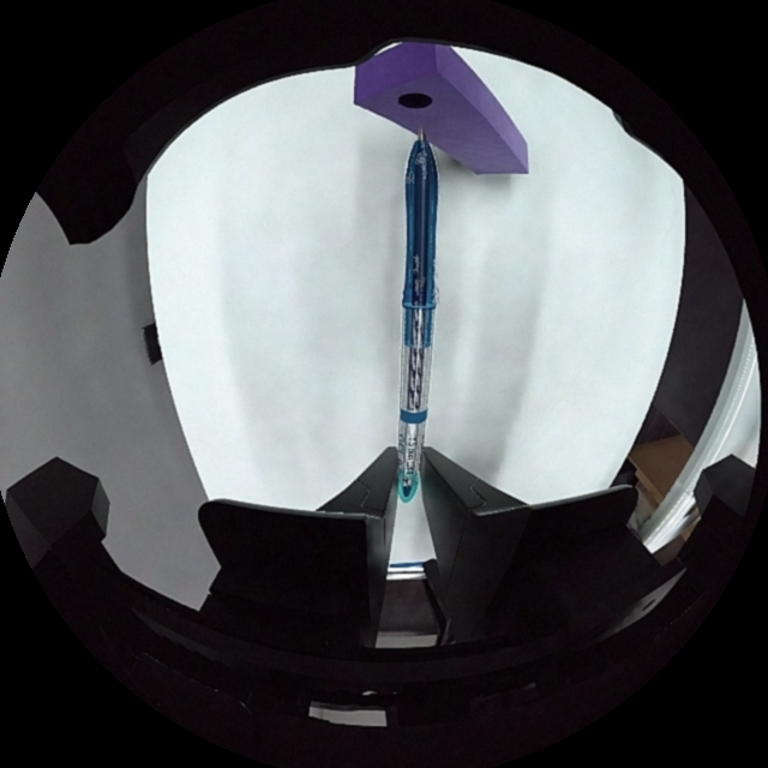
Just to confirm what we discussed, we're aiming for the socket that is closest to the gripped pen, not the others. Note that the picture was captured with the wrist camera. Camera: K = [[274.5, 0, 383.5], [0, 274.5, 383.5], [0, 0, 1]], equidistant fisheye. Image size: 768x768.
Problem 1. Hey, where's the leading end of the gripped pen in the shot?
(421, 126)
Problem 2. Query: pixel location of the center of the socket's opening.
(415, 101)
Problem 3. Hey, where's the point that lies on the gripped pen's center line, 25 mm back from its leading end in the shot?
(421, 203)
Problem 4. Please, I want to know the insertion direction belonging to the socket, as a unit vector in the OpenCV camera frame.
[0.01, -0.90, -0.44]
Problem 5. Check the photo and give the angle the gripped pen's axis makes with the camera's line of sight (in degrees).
63
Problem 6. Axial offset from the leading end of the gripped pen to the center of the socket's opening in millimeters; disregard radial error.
12.9 mm
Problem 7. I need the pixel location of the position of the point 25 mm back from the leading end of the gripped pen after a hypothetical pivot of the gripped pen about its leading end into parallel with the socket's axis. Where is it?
(421, 202)
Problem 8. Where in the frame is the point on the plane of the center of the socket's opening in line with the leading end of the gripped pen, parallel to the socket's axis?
(420, 94)
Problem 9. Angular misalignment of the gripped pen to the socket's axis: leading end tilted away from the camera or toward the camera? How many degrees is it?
1 degree toward
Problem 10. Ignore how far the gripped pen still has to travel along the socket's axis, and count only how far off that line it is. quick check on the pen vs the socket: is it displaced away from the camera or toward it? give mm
toward the camera, 4.5 mm
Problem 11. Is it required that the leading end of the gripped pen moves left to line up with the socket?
Yes
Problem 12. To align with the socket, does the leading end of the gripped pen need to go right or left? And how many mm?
1.6 mm left
